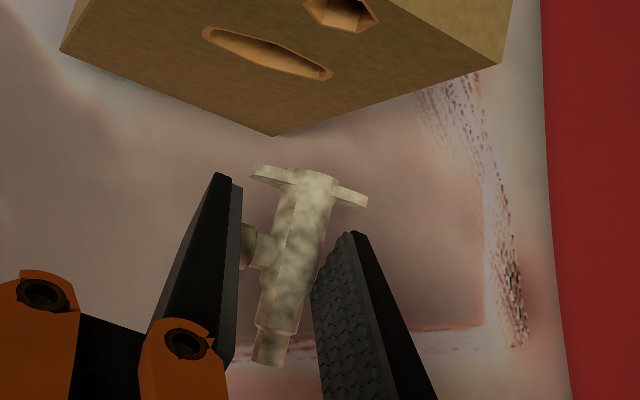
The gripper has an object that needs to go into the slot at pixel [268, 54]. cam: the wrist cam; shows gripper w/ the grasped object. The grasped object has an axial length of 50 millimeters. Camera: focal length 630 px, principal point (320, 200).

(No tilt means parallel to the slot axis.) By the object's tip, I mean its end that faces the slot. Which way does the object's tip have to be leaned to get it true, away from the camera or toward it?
Away
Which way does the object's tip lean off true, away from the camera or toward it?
Toward
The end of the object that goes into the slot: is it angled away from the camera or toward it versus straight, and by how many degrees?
Toward the camera, 2°
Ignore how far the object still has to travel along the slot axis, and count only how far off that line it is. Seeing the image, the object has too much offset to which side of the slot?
The right
